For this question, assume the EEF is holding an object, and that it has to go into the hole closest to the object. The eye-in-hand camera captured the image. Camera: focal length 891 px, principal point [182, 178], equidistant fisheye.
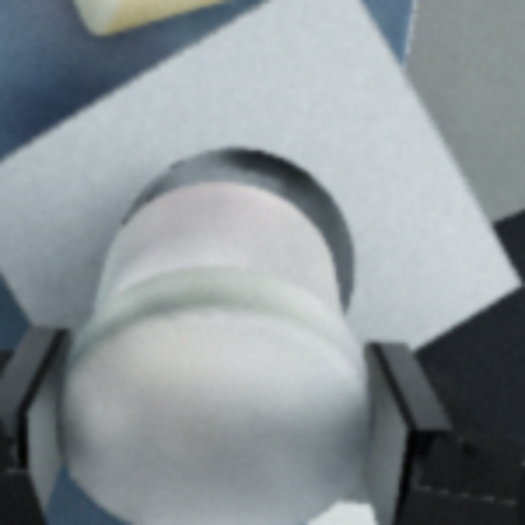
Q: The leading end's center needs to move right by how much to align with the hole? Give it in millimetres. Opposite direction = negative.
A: 2.9

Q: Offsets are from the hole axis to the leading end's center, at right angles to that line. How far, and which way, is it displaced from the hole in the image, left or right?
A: 2.9 mm left

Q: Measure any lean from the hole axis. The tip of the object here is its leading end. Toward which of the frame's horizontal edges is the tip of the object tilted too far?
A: Toward the top edge

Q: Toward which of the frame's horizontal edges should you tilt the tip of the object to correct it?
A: Toward the bottom edge

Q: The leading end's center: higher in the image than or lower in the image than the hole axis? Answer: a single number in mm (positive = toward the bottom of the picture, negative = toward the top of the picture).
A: 0.8
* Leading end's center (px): [219, 280]
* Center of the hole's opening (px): [234, 269]
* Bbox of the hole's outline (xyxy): [114, 148, 355, 386]
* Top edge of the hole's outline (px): [234, 147]
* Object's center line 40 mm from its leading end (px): [215, 406]
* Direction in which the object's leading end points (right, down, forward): [0.05, -0.44, 0.90]
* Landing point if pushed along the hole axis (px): [220, 273]
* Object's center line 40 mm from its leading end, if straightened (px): [211, 317]
